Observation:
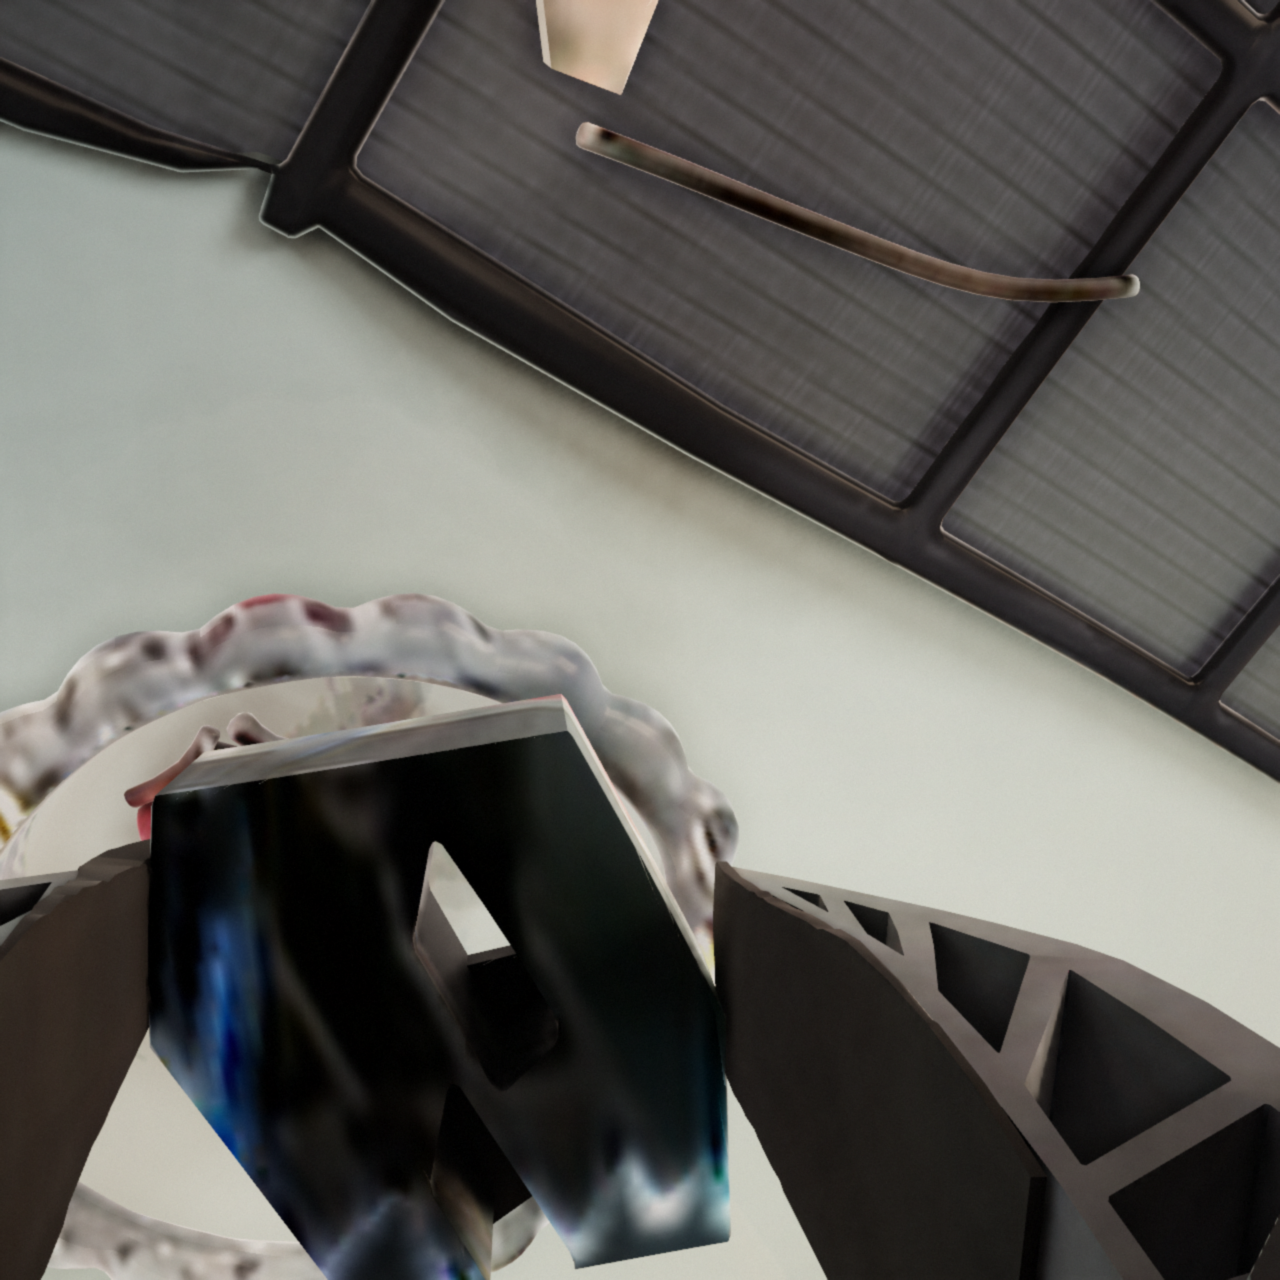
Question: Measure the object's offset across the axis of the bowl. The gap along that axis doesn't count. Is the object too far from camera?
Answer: No
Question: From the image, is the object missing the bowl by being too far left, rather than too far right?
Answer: No
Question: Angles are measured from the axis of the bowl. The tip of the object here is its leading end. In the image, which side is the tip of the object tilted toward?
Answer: Right
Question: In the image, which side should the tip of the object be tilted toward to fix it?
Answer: Left
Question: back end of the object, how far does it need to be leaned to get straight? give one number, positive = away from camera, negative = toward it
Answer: +18°
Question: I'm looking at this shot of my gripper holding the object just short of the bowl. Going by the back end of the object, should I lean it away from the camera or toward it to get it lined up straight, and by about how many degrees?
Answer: Away from the camera, 18°
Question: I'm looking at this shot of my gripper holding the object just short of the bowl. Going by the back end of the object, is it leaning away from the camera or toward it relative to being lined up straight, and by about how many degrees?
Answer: Toward the camera, 18°
